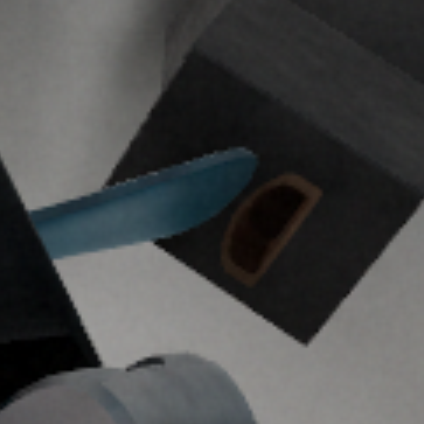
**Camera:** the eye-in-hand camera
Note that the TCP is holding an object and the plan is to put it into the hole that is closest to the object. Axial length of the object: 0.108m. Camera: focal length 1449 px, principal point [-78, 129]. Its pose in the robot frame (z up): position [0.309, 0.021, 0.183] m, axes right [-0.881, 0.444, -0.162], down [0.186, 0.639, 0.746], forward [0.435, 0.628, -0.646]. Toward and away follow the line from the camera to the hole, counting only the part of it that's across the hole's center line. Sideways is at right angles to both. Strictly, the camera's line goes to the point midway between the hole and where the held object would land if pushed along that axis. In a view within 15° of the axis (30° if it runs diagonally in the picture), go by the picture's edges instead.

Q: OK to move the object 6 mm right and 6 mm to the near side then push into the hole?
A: No. That move goes the wrong way. Tilt the object's tail end 17° right and 10° to the far side, pivoting on its leading end. Shift the object 6 mm right and 6 mm to the far side. Then push it straight in.
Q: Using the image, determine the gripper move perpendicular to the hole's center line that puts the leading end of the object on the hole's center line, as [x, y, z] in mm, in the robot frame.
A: [0.1, 7.7, 4.0]
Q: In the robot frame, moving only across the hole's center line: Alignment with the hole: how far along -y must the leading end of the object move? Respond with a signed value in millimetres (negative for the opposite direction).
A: -8
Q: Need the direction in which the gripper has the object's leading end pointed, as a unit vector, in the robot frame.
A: [-0.21, 0.72, -0.67]
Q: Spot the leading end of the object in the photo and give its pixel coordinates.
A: [241, 176]
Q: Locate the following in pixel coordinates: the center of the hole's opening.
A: [262, 225]
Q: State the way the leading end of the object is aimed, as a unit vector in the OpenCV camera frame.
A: [0.61, -0.08, 0.79]
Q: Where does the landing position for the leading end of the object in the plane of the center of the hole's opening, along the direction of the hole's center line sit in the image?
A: [246, 169]
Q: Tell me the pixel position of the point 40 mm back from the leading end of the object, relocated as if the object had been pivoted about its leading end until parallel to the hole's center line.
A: [147, 321]
